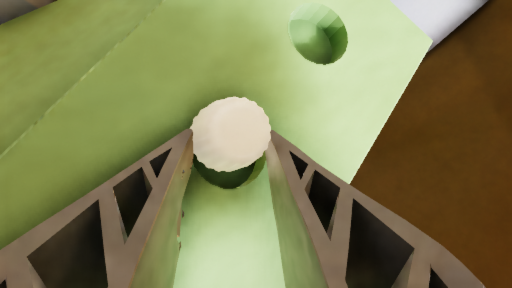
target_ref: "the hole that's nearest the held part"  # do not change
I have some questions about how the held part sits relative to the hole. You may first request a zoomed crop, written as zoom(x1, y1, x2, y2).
zoom(100, 20, 290, 210)
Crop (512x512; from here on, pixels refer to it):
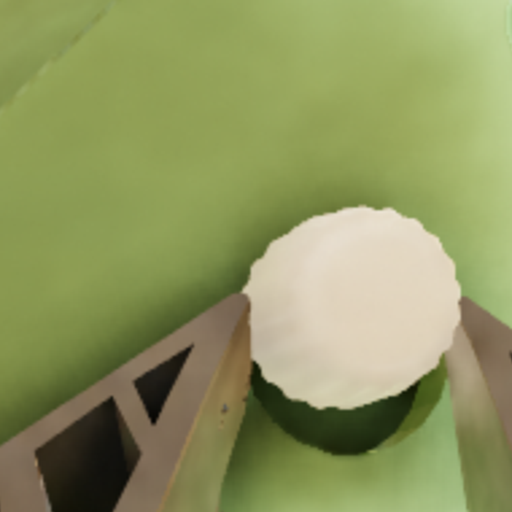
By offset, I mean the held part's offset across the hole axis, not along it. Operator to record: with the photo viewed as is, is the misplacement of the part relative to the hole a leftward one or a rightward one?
Leftward
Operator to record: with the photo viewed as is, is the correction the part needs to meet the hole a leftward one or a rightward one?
Rightward
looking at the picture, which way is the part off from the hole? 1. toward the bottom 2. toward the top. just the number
2
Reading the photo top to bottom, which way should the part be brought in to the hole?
Toward the bottom
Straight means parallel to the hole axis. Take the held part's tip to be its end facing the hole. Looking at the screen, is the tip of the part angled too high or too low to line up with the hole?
Too high
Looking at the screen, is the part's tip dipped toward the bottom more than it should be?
No
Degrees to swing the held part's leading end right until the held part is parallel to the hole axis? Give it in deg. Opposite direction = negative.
0.5
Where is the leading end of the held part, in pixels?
(335, 314)
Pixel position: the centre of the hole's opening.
(350, 349)
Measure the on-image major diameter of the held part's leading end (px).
190
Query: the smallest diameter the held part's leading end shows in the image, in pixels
183
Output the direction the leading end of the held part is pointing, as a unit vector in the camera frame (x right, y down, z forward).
[-0.31, 0.07, 0.95]
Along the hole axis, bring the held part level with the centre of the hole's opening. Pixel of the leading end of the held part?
(332, 317)
